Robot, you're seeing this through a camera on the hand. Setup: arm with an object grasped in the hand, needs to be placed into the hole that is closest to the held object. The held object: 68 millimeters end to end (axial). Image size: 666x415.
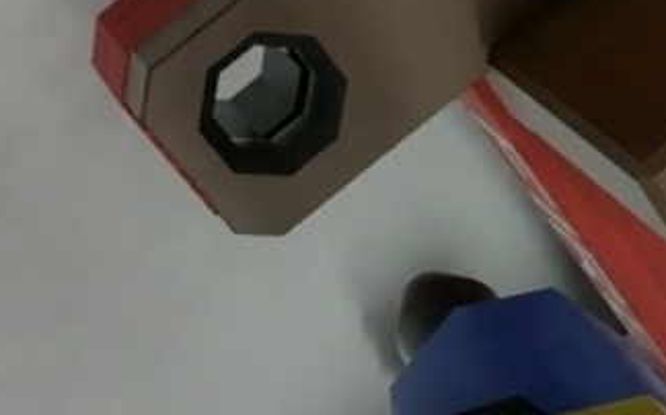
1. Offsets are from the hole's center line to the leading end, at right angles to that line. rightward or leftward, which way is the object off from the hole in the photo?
rightward
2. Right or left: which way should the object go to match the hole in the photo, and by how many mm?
Left, 4.5 mm
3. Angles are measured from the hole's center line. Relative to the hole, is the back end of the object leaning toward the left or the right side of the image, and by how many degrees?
Toward the left side, 2 degrees
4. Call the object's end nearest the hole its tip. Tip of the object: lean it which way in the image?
Left
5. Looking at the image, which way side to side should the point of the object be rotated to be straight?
Left
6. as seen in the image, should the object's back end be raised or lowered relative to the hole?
it should be raised.
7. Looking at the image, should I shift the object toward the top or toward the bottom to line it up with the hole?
Shift it toward the top of the image.
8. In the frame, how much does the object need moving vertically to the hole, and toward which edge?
7.3 mm, toward the top edge
